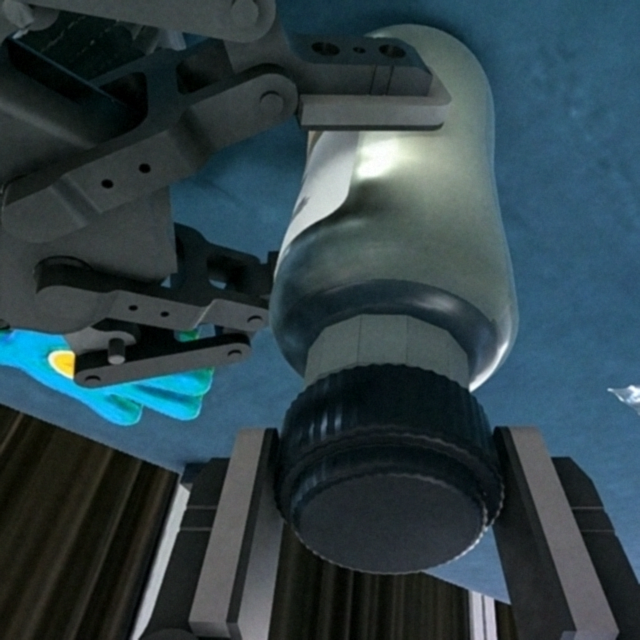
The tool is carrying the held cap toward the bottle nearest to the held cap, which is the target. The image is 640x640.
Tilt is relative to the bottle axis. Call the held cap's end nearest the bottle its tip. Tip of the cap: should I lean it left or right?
Right.

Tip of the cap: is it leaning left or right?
Left.

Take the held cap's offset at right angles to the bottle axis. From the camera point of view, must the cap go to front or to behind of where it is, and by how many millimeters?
To behind, 1.6 mm

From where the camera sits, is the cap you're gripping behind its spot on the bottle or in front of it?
In front

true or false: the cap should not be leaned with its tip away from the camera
true

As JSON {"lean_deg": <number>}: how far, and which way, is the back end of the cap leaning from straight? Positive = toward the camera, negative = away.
{"lean_deg": 12}
